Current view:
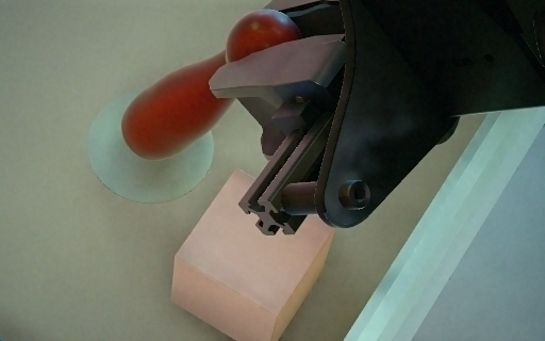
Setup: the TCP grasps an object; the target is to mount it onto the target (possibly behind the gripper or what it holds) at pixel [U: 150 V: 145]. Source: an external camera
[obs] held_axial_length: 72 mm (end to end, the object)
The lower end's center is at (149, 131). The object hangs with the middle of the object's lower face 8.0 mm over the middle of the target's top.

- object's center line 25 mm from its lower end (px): (191, 100)
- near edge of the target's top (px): (147, 202)
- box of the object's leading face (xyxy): [119, 100, 178, 162]
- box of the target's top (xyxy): [87, 89, 213, 202]
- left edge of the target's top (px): (87, 141)
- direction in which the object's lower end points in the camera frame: [-0.49, 0.29, 0.82]
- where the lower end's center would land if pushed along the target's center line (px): (148, 144)
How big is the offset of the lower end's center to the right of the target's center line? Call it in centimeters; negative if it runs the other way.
-0.1
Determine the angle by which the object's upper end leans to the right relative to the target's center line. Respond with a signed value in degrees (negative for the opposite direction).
+24.3
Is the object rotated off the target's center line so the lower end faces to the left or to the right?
left
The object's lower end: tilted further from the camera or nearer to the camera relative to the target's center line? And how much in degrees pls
6.0° further
